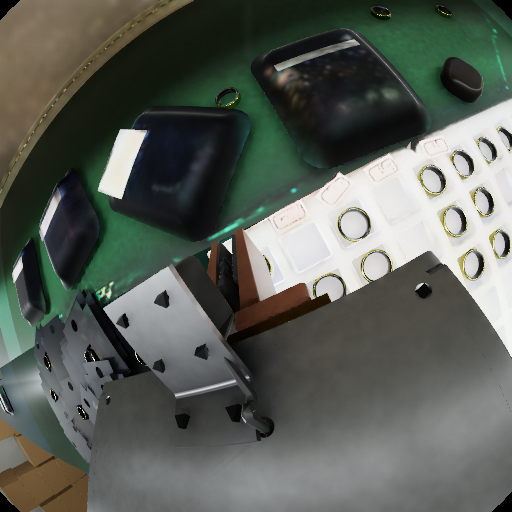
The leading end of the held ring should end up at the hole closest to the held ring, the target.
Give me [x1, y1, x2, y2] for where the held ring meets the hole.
[200, 230, 300, 330]
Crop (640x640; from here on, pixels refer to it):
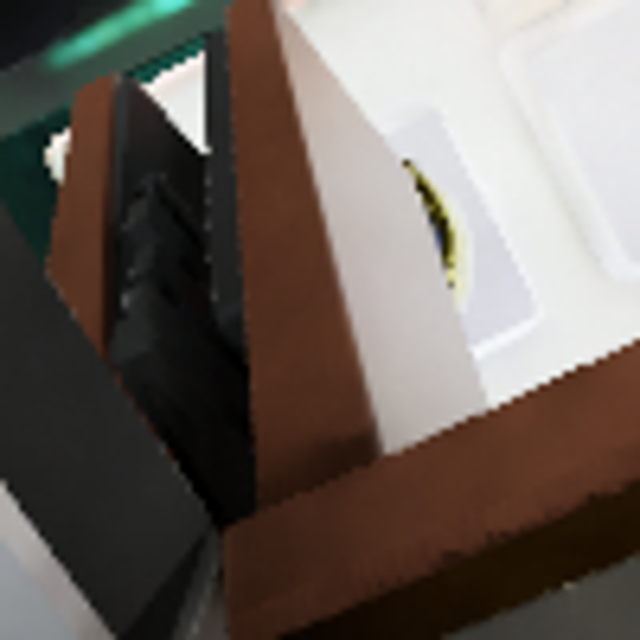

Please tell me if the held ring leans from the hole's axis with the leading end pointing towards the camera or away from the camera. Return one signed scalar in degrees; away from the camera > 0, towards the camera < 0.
-1
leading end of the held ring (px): (363, 265)
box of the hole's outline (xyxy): [211, 87, 545, 430]
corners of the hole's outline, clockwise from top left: (211, 205), (427, 87), (545, 320), (321, 430)
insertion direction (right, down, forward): [0.27, 0.00, 0.96]
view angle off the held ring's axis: 19°
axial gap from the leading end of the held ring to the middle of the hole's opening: 7.1 mm
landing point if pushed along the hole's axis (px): (381, 261)
